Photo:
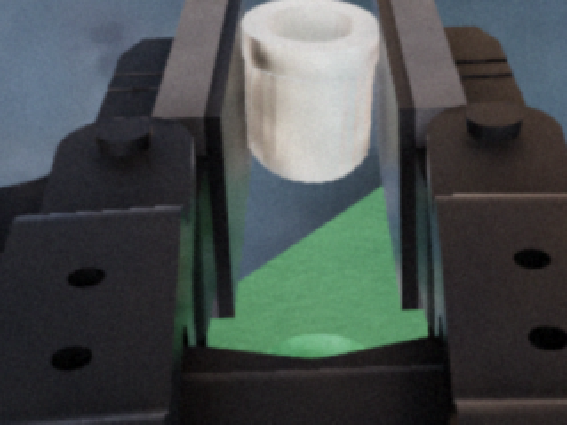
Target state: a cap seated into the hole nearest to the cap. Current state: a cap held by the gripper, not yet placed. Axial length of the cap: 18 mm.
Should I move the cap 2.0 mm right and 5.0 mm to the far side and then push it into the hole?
Yes. It's already straight, so go ahead.
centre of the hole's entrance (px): [320, 370]
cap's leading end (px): [308, 158]
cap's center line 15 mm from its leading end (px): [312, 45]
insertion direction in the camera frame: [-0.02, 0.93, 0.37]
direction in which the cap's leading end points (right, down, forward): [-0.03, 0.93, 0.38]
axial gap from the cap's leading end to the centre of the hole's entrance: 34.8 mm
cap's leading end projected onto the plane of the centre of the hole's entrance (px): [305, 394]
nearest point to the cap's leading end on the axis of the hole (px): [325, 139]
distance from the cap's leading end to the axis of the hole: 5.4 mm
